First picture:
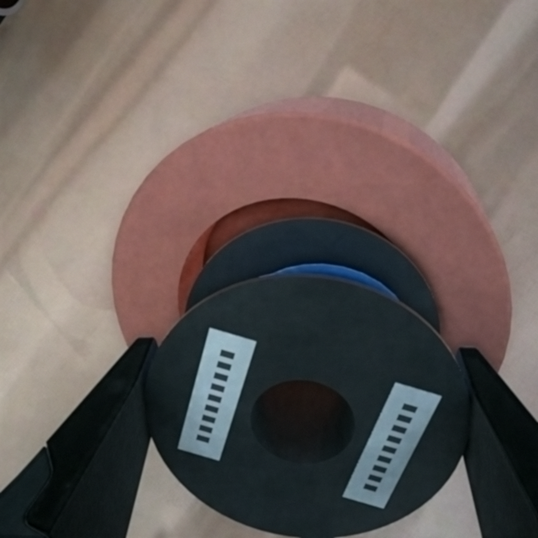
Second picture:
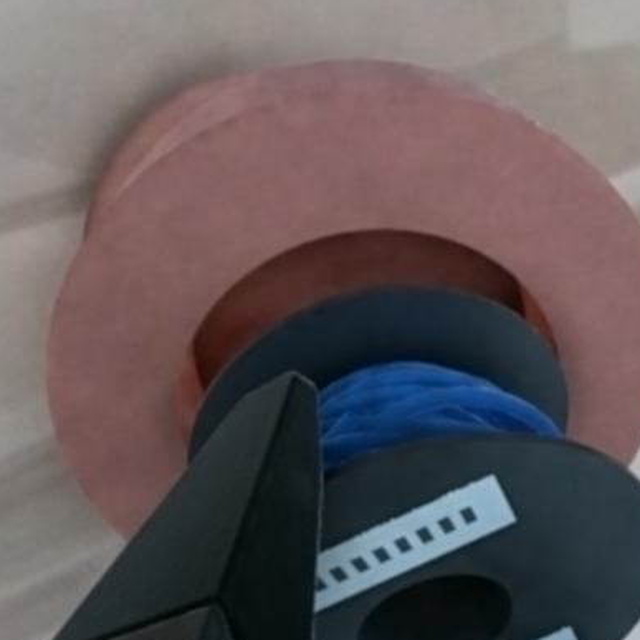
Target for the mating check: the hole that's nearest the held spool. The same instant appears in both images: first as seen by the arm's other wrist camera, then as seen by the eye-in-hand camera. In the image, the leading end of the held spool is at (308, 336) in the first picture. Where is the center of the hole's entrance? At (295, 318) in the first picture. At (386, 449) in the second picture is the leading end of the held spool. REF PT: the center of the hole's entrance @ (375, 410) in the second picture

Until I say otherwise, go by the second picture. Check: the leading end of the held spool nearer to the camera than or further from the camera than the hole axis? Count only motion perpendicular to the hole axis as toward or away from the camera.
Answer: Further
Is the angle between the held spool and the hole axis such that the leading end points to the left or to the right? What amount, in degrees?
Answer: Left, 4°
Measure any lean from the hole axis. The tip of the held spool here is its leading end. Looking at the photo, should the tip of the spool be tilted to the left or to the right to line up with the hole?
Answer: To the right.
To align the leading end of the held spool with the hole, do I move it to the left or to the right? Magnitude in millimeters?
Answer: Left, 0.6 mm
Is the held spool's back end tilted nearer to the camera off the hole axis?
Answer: No
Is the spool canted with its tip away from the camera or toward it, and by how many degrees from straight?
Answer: Tip toward the camera, 6°
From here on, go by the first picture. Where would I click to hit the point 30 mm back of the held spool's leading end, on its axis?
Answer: (303, 404)
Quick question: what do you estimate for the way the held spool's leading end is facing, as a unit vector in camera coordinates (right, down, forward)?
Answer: [0.11, -0.41, 0.91]
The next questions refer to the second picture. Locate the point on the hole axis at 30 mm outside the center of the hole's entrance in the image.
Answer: (396, 525)
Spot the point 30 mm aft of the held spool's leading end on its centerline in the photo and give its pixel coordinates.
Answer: (425, 586)
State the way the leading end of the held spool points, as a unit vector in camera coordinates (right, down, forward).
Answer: [-0.21, -0.55, 0.81]
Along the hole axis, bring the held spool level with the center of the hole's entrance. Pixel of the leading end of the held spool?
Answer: (382, 432)
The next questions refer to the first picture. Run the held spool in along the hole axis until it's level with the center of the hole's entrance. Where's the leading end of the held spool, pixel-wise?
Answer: (311, 327)
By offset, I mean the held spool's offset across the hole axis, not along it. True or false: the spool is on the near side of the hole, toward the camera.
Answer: False
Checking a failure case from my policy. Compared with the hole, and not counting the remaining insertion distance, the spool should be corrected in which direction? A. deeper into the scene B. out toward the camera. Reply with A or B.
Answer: B
